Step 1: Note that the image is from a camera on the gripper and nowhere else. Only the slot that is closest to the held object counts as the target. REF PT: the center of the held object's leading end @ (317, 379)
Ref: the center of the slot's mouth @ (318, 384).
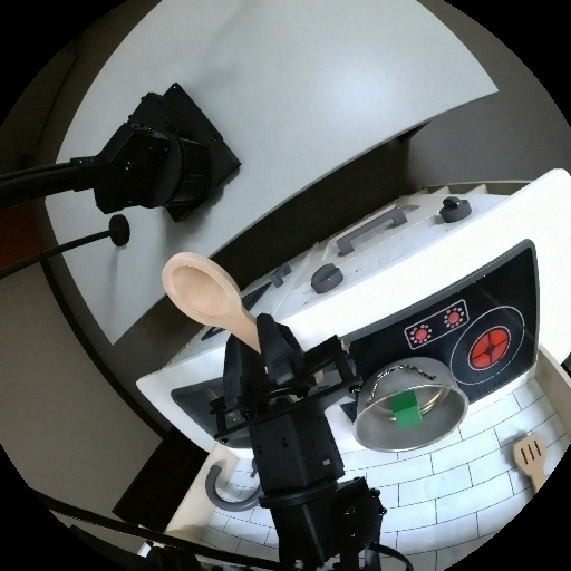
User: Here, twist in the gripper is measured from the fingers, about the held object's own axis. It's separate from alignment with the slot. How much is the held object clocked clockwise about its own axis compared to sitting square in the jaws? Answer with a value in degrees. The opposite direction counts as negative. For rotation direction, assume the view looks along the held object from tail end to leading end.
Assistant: -3
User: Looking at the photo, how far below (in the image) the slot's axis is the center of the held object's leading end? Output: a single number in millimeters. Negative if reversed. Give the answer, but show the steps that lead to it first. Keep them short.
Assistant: Leading end at (317, 379), slot at (318, 384)
Gap along the axis ≈ 3.4 mm
Pushed straight in, it lands at (319, 380)
Its miss has a component of 3.5 px toward the top of the picture
Scale that way ≈ 1.11 px/mm
Offset = 3.5 / 1.11 = 3.2 mm
Answer: -3.2
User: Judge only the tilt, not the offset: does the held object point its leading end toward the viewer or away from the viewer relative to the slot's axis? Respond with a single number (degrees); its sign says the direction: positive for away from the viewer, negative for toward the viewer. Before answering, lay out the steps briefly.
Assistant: If it were straight, the held object would be seen about 36° from end-on
It's seen about 38° from end-on
Its tail end leans 38 - 36 = 2° away from the viewer, so its leading end points toward the viewer
Answer: -2
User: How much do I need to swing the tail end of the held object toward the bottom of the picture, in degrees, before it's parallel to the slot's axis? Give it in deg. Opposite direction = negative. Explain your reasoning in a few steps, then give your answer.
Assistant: Leading end at (317, 379)
50 mm back along its center line: (282, 355)
If it were straight, that would be at (282, 358)
The difference has a component of 3.4 px toward the top of the picture
At about 1.35 px/mm, that's 3.4 / 1.35 = 2.5 mm
Its tail end leans asin(2.5 / 50) = 3° that way, so its leading end points toward the bottom of the picture
Answer: 3
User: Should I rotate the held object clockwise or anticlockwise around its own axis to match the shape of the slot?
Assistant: Clockwise
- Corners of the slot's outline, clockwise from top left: (308, 382), (328, 377), (329, 387), (309, 391)
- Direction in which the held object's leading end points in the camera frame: [0.60, 0.63, 0.49]
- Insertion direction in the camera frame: [0.60, 0.59, 0.54]
